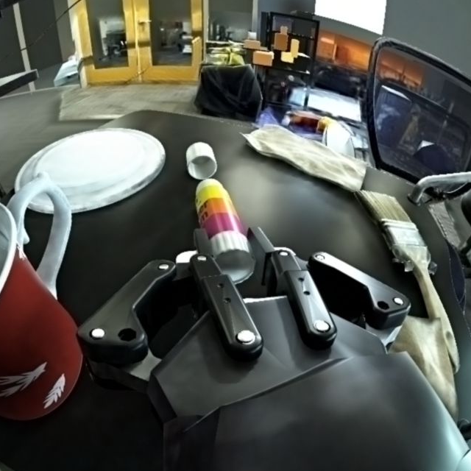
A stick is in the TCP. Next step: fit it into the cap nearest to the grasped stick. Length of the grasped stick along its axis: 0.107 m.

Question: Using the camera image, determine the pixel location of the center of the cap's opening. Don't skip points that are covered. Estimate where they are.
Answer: [202, 167]

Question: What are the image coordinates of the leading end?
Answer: [209, 190]

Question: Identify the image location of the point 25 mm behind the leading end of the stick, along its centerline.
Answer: [213, 202]

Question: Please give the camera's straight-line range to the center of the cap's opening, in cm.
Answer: 27.6 cm

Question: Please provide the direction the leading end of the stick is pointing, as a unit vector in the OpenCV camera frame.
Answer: [-0.02, -0.57, 0.82]

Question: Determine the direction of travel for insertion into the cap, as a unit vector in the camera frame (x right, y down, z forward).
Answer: [-0.01, -0.71, 0.70]

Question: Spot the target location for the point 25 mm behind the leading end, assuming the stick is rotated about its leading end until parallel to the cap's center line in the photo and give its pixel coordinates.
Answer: [212, 207]

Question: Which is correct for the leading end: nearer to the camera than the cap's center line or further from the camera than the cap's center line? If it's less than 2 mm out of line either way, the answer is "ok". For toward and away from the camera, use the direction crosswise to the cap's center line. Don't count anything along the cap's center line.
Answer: further

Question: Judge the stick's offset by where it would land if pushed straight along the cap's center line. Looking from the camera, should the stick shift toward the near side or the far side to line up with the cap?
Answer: Near side

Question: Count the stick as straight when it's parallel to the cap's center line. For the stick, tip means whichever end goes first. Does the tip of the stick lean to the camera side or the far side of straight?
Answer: It leans to the far side, by 10.4°.

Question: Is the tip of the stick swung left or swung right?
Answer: It's swung left.

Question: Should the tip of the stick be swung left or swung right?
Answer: It should be swung right.

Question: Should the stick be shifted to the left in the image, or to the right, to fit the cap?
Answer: It should be shifted to the left.

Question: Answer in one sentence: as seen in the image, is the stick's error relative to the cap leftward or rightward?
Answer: Its error is rightward.
